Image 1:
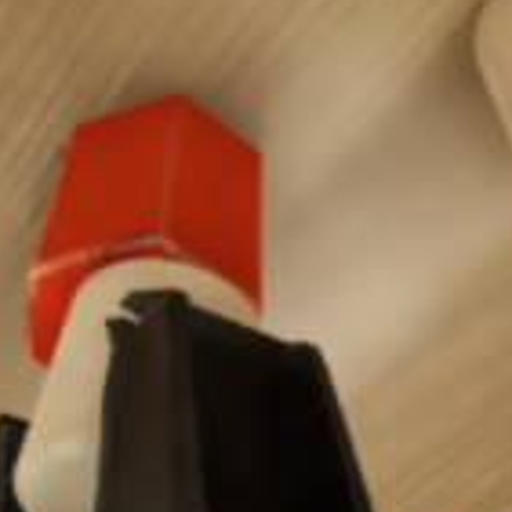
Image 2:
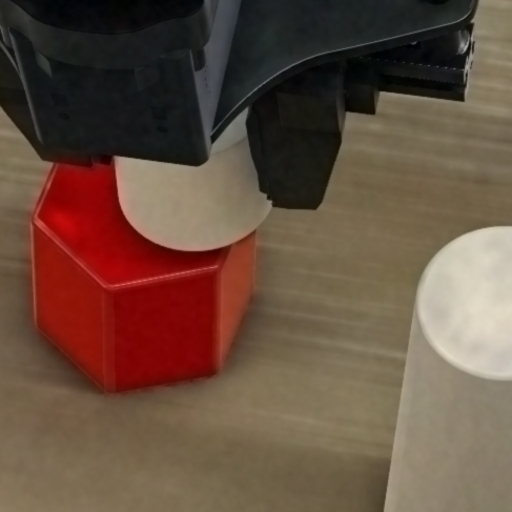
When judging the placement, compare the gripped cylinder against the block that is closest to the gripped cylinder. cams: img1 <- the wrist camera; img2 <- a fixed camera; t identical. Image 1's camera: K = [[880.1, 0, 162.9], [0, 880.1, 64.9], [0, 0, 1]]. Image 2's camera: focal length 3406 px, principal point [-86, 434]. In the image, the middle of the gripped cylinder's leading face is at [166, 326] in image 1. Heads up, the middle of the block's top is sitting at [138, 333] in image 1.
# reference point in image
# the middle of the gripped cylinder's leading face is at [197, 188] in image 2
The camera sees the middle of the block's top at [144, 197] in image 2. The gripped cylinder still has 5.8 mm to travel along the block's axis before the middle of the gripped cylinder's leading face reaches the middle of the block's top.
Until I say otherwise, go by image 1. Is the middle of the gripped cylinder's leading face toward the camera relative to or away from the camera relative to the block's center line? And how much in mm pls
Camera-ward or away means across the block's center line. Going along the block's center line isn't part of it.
9 mm toward
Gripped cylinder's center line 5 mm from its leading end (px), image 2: [196, 171]

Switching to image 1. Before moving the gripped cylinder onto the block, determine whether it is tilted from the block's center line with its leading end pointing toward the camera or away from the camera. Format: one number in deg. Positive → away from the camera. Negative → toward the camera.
-2.0

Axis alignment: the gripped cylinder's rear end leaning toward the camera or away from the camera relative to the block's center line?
Away
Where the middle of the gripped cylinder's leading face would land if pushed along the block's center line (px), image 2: [197, 204]
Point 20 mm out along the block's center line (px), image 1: [122, 443]

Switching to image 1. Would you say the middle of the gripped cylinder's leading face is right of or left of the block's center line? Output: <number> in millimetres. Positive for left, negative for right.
-4

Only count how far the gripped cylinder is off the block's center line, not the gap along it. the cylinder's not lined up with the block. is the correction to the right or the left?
to the left
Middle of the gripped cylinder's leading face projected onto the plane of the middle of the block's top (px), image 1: [170, 298]
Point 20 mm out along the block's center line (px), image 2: [142, 138]

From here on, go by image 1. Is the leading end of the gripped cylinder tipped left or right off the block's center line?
Right
